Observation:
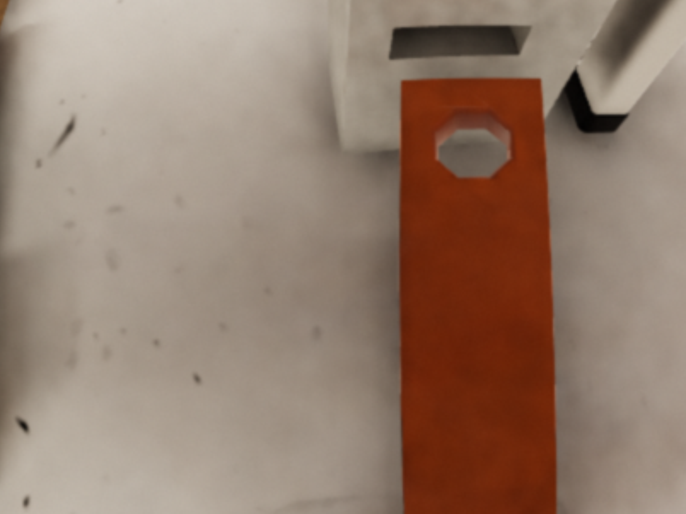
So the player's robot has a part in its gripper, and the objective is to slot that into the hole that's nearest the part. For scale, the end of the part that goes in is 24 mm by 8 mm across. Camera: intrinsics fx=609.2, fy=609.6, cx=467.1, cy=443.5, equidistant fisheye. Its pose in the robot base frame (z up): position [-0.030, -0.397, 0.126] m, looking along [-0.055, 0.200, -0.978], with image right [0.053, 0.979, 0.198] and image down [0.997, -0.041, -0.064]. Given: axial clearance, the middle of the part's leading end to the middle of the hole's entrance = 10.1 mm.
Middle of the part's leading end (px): (471, 88)
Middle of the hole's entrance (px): (460, 41)
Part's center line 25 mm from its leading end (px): (474, 216)
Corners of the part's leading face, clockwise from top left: (400, 79), (541, 77), (536, 99), (405, 101)
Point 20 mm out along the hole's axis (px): (482, 128)
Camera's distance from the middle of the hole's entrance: 11.8 cm
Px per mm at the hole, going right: 5.5
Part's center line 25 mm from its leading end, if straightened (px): (501, 210)
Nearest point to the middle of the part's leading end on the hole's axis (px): (471, 83)
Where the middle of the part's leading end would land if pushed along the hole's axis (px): (460, 46)

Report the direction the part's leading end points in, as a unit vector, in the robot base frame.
[-0.99, 0.01, 0.10]

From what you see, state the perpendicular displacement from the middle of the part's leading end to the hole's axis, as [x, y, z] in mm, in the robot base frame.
[0.1, -0.4, 1.7]

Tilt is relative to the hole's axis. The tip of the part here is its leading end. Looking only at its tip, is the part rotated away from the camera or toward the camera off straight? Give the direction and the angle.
Toward the camera, 3°

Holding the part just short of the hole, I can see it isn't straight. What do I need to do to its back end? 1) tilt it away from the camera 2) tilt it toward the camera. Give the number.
2

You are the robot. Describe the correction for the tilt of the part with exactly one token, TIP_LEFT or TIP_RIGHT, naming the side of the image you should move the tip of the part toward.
TIP_LEFT

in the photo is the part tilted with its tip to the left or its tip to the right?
right

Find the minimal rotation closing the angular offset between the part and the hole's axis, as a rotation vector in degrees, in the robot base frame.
[1, -6, 9]

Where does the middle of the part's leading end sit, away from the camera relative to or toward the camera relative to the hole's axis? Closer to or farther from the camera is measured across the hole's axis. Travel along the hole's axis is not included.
Away

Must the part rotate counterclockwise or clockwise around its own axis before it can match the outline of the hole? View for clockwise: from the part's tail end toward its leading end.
Clockwise

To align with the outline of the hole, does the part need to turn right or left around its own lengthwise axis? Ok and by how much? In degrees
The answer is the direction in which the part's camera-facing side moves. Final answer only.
12° right
